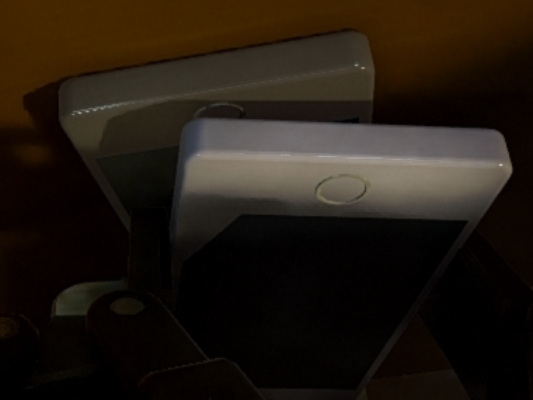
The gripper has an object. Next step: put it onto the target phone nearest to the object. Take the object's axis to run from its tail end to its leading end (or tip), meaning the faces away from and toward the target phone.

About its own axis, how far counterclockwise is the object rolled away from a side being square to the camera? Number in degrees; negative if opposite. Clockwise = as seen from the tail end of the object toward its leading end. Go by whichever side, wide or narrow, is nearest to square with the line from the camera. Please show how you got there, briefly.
Across its leading end, its midline runs from [161, 280] to [407, 288]
Square to the camera, that would run from [163, 293] to [412, 275]
So it's rolled about 13° clockwise
So: -13

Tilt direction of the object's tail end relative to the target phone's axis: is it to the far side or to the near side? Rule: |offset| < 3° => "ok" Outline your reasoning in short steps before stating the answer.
If it were straight, the object would be seen about 73° from end-on
It's seen about 62° from end-on
Its tail end leans 73 - 62 = 11° to the near side, so its leading end points to the far side
So: near side

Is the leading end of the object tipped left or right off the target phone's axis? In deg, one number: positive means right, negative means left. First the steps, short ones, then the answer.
Leading end at [286, 284]
10 mm back along its center line: [289, 328]
If it were straight, that would be at [293, 331]
The difference has a component of 2.9 px left
At about 4.93 px/mm, that's 2.9 / 4.93 = 0.6 mm
Its tail end leans asin(0.6 / 10) = 3° that way, so its leading end points right
So: 3

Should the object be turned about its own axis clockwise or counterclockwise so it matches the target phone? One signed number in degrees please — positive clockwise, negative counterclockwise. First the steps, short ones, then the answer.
Across its leading end, its midline runs from [161, 280] to [407, 288]
Matched to the target phone, that would run from [164, 295] to [413, 272]
So it's rolled about 15° clockwise
So: -15

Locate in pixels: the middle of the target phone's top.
[247, 219]

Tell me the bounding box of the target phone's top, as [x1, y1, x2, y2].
[51, 65, 379, 305]

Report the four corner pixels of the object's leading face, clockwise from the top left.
[183, 111], [509, 127], [345, 385], [149, 380]

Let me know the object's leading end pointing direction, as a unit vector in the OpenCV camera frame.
[-0.01, -0.82, 0.57]

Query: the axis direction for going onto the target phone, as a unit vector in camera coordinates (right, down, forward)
[-0.10, -0.90, 0.42]

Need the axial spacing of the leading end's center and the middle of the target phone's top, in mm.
15.5 mm

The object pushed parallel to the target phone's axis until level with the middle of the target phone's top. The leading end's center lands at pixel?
[276, 216]

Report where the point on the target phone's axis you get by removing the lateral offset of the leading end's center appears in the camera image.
[256, 288]
